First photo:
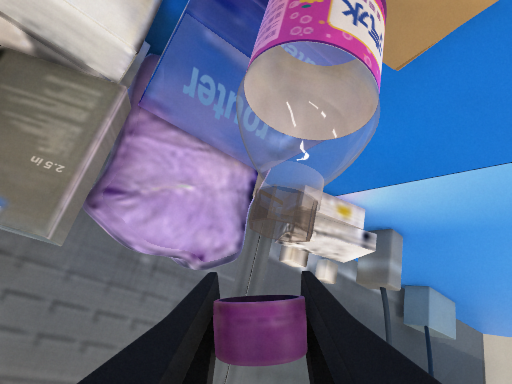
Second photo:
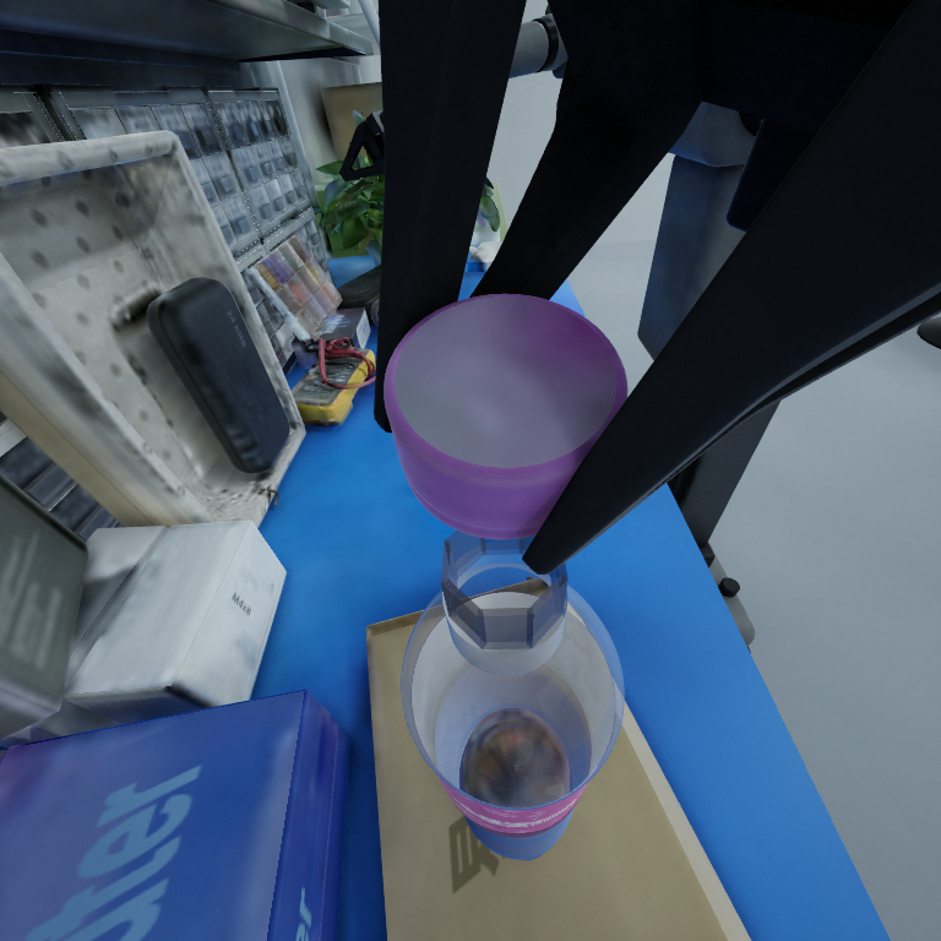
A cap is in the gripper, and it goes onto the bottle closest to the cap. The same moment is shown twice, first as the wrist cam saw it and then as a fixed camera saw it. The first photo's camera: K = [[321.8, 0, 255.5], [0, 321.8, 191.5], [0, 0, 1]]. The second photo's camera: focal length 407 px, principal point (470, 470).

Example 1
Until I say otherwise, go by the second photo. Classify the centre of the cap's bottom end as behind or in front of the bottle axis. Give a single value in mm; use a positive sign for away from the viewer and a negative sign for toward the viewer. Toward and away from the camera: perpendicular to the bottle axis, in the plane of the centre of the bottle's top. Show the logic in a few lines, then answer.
The second photo: leading end at (500, 447), bottle at (502, 558)
The first photo: leading end at (259, 298), bottle at (279, 231)
Let g be the gap along the axis, d the offset away from the second photo's camera, and s the offset to the right in the second photo
s ≈ 0.4 mm
In the second photo it looks 16.8 mm out along the axis: 0.57 g + 0.82 d = 16.8
In the first photo it looks 22.8 mm out along the axis: 0.95 g - 0.21 d - 0.23 s = 22.8
Solving: g = 24.8 mm, d = 3.2 mm
Final answer: 3.2

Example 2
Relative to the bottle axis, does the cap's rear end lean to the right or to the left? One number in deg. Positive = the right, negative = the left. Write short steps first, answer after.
Leading end at (500, 447)
10 mm back along its center line: (502, 407)
If it were straight, that would be at (497, 391)
The difference has a component of 3.5 px to the right
At about 7.42 px/mm, that's 3.5 / 7.42 = 0.5 mm
Its rear end leans asin(0.5 / 10) = 3° that way, so its leading end points to the left
Final answer: 3

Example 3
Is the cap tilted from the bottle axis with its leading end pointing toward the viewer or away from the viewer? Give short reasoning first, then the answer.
If it were straight, the cap would be seen about 50° from end-on
It's seen about 32° from end-on
Its rear end leans 50 - 32 = 18° toward the viewer, so its leading end points away from the viewer
Final answer: Away

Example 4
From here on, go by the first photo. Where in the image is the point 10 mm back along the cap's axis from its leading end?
(260, 330)

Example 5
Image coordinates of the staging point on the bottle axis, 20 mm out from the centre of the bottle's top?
(268, 286)

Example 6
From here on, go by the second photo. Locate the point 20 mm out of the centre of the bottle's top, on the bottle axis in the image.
(499, 484)

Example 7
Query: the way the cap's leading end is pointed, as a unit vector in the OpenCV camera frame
[0.04, 0.47, 0.88]

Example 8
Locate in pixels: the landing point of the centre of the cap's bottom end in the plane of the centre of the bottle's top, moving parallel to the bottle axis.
(504, 544)

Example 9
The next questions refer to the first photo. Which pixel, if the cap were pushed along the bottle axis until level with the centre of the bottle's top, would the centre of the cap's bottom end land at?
(274, 227)

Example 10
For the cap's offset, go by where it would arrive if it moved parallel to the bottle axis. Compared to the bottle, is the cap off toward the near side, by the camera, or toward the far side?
Toward the near side, 2.6 mm.

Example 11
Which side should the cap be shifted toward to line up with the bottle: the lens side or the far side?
the far side
